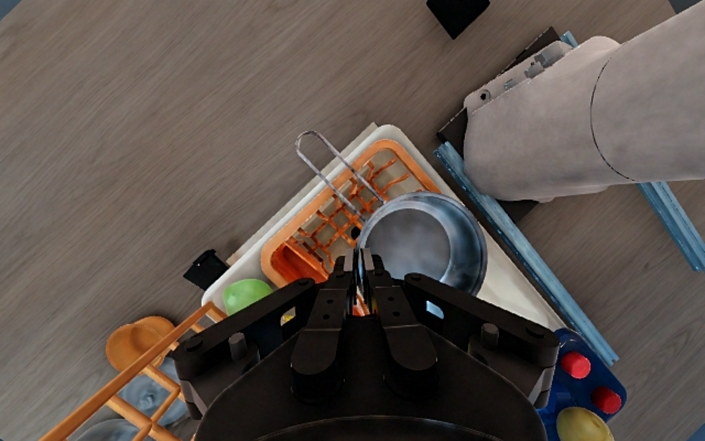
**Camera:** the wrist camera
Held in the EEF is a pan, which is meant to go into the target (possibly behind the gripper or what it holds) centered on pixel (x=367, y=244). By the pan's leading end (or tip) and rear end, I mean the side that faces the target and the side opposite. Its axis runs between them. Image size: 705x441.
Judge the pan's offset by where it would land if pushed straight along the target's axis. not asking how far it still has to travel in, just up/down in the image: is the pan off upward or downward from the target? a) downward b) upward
a

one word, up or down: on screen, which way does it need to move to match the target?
up

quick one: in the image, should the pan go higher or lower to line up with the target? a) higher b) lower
a

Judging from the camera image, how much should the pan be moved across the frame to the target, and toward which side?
32.9 mm toward the left
